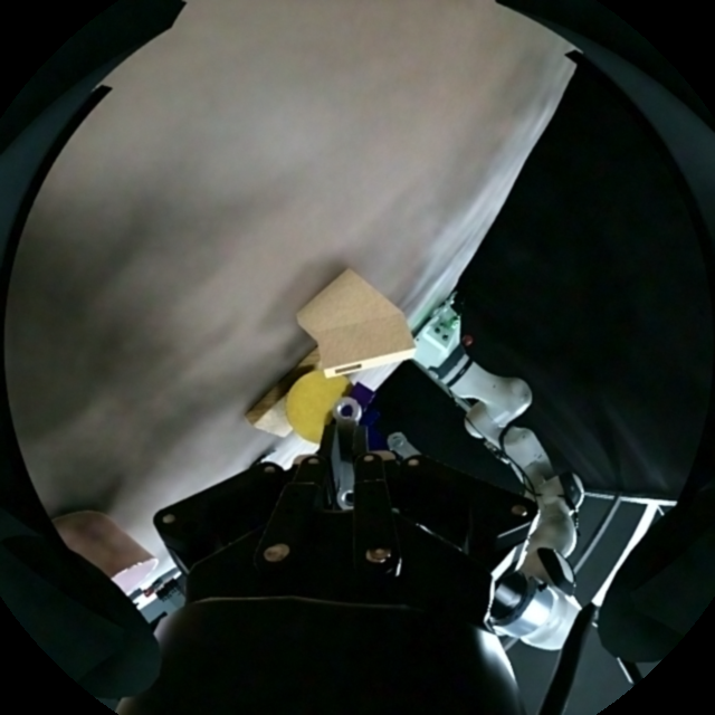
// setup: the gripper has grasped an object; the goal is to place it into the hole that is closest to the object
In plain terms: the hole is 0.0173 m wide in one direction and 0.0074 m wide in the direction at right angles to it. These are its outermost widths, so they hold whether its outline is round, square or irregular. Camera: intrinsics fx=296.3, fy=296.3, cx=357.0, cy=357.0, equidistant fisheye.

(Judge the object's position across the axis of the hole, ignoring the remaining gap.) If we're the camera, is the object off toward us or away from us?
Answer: toward us
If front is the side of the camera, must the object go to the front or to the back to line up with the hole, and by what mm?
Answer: To the back, 7 mm.
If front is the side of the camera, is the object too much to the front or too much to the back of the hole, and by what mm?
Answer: Too much to the front, 7 mm.
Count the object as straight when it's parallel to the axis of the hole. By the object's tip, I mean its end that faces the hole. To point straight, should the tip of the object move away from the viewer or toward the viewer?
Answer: away
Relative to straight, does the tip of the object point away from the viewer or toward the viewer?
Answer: toward
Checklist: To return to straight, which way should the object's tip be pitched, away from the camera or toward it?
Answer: The tip should be pitched 9.4° away from the camera.
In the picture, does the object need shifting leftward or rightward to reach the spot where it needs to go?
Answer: It needs shifting rightward.
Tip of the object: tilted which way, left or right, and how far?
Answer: 11.3° to the right
